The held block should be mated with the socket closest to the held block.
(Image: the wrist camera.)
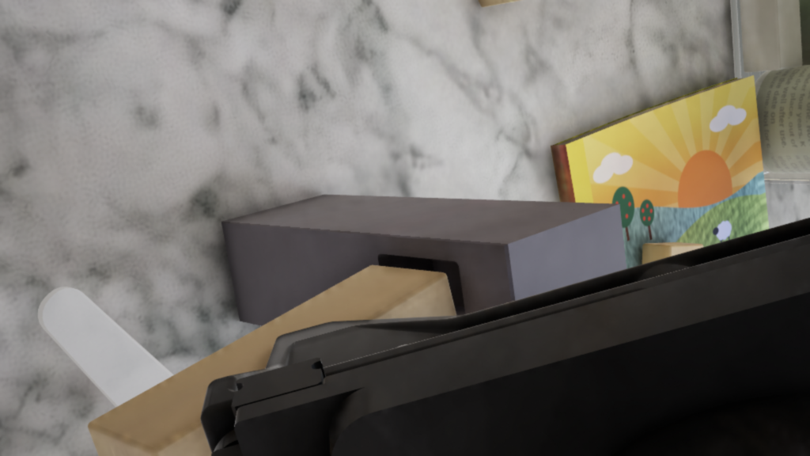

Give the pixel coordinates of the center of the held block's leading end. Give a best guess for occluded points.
(415, 296)
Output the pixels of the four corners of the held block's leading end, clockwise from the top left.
(371, 263), (447, 271), (462, 330), (386, 318)
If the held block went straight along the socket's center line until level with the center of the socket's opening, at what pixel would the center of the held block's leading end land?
(426, 292)
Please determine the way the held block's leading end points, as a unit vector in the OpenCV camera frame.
[0.68, -0.37, 0.63]
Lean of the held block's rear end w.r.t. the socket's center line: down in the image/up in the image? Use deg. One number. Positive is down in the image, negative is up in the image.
8.5
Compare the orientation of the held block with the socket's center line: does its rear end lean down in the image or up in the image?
Down
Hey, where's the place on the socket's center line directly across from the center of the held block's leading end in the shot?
(410, 298)
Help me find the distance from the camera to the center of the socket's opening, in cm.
22.0 cm
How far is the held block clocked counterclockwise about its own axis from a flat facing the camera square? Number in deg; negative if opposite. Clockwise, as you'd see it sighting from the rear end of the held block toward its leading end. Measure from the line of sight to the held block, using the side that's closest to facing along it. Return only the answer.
-26.4
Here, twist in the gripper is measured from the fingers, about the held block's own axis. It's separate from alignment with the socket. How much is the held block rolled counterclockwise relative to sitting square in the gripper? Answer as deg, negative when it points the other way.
-0.4
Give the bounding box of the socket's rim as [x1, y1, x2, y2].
[377, 253, 468, 337]
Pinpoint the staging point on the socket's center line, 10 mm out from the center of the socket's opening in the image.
(388, 306)
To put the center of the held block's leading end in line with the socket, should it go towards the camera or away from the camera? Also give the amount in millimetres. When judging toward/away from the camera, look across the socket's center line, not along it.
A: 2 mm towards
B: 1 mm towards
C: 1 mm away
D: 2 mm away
D
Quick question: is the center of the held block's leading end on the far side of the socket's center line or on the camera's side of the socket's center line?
Camera's side
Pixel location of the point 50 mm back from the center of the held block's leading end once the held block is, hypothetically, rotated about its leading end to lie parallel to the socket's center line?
(225, 367)
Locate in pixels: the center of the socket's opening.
(421, 294)
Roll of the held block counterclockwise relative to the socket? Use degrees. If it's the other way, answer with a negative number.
-0.7
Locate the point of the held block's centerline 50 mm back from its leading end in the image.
(240, 403)
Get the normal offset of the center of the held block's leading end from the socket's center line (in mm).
2 mm
